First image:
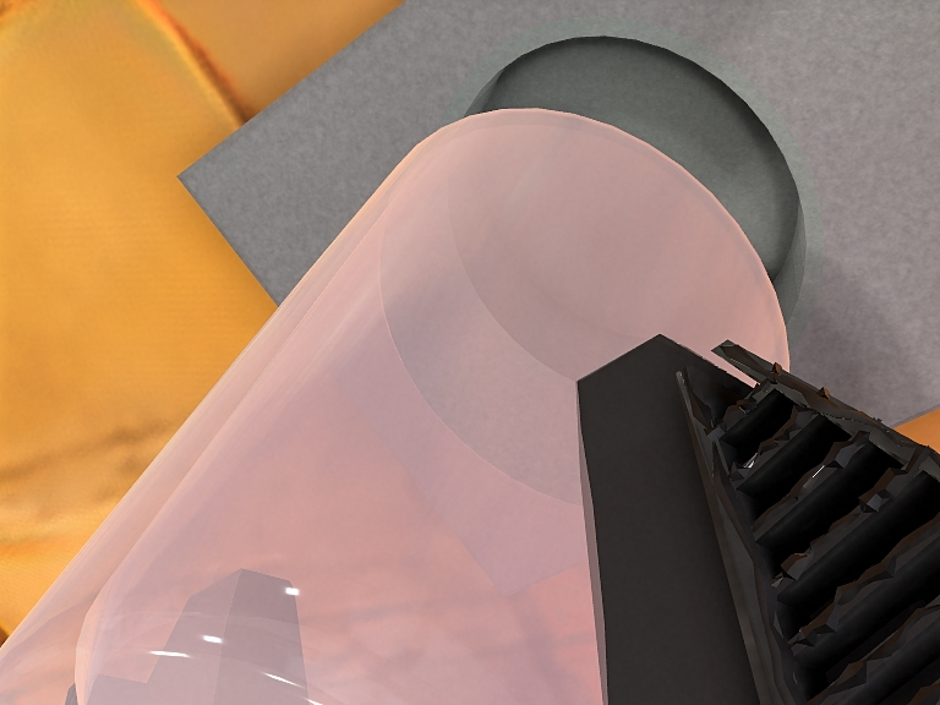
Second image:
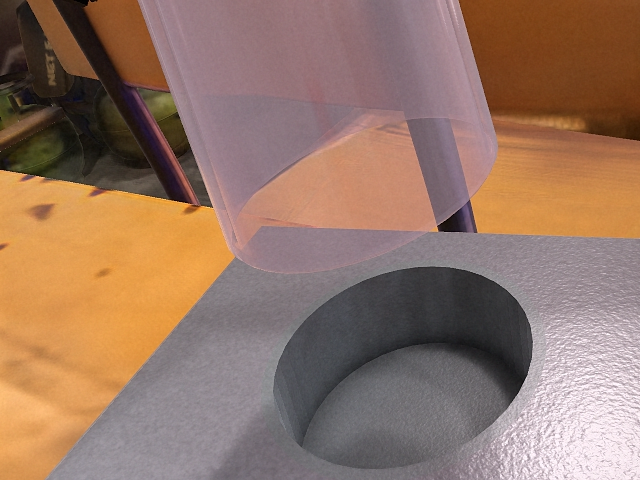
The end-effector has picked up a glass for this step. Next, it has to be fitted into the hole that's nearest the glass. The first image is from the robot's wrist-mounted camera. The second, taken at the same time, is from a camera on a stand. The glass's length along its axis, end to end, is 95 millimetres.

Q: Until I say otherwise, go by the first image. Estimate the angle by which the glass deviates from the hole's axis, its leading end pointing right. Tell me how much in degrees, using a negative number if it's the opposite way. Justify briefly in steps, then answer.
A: Leading end at (570, 328)
50 mm back along its center line: (465, 551)
If it were straight, that would be at (499, 536)
The difference has a component of 28.4 px left
At about 9.97 px/mm, that's 28.4 / 9.97 = 2.8 mm
Its tail end leans asin(2.8 / 50) = 3° that way, so its leading end points right
Final answer: 3
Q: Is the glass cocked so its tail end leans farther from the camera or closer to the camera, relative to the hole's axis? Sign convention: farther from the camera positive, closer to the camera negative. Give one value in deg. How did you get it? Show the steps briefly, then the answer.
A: If it were straight, the glass would be seen about 26° from end-on
It's seen about 30° from end-on
Its tail end leans 30 - 26 = 4° farther from the camera, so its leading end points closer to the camera
Final answer: 4
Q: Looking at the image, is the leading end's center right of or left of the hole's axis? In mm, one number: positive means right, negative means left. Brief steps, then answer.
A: Leading end at (570, 328), hole at (621, 231)
Gap along the axis ≈ 43.1 mm
Pushed straight in, it lands at (604, 226)
Its miss has a component of 17.6 px left
Scale that way ≈ 5.71 px/mm
Offset = 17.6 / 5.71 = 3.1 mm
Final answer: -3.1
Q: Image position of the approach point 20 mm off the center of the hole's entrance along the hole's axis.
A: (609, 273)
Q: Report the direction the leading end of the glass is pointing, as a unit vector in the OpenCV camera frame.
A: [0.29, -0.47, 0.83]
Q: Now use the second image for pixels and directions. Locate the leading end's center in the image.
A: (360, 185)
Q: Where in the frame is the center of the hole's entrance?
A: (400, 351)
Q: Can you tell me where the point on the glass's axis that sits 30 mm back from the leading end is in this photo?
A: (318, 47)
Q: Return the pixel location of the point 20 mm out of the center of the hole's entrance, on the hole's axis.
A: (386, 282)
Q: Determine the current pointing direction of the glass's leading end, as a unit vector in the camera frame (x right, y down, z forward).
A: [0.29, 0.84, 0.46]
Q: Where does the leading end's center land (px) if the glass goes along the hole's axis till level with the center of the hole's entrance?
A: (394, 344)
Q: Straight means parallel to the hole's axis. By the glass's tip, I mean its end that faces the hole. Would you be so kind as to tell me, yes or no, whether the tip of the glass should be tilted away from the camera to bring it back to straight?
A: Yes
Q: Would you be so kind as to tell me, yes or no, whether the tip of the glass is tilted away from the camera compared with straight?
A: No
